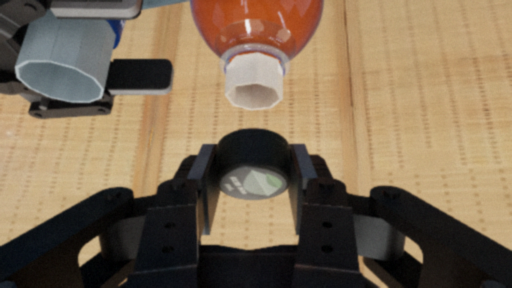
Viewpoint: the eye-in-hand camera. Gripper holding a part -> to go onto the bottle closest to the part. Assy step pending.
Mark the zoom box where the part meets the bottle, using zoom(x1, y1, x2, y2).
zoom(180, 70, 350, 240)
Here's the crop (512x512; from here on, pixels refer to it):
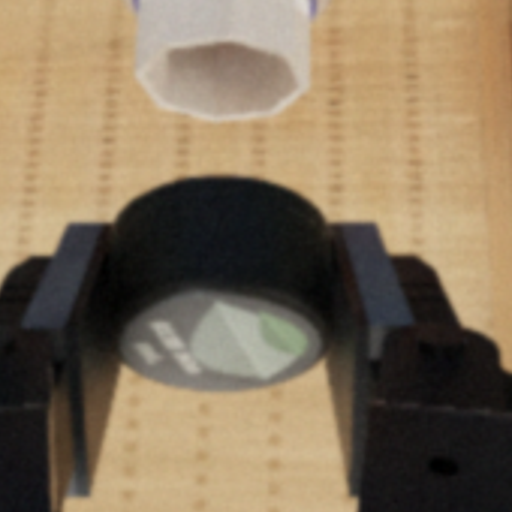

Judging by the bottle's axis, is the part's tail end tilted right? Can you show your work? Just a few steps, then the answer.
Leading end at (220, 238)
10 mm back along its center line: (220, 300)
If it were straight, that would be at (218, 307)
The difference has a component of 2.0 px right
At about 7.39 px/mm, that's 2.0 / 7.39 = 0.3 mm
Its tail end leans asin(0.3 / 10) = 2° that way, so its leading end points left
Final answer: Yes

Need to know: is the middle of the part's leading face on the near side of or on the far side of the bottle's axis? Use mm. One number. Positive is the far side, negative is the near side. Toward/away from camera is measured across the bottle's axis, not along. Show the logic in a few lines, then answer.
Leading end at (220, 238), bottle at (223, 82)
Gap along the axis ≈ 22.6 mm
Pushed straight on, it lands at (225, 95)
Its miss has a component of 13.5 px to the far side
Scale that way ≈ 3.35 px/mm
Offset = 13.5 / 3.35 = 4.0 mm
Final answer: 4.0

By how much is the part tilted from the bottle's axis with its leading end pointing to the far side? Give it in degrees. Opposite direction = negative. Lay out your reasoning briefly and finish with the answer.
If it were straight, the part would be seen about 69° from end-on
It's seen about 57° from end-on
Its tail end leans 69 - 57 = 12° to the near side, so its leading end points to the far side
Final answer: 12

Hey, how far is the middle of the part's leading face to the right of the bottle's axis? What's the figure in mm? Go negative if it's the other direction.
0.3
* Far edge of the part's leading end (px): (219, 294)
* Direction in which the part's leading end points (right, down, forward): [-0.01, -0.83, 0.56]
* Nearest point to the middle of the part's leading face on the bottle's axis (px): (218, 227)
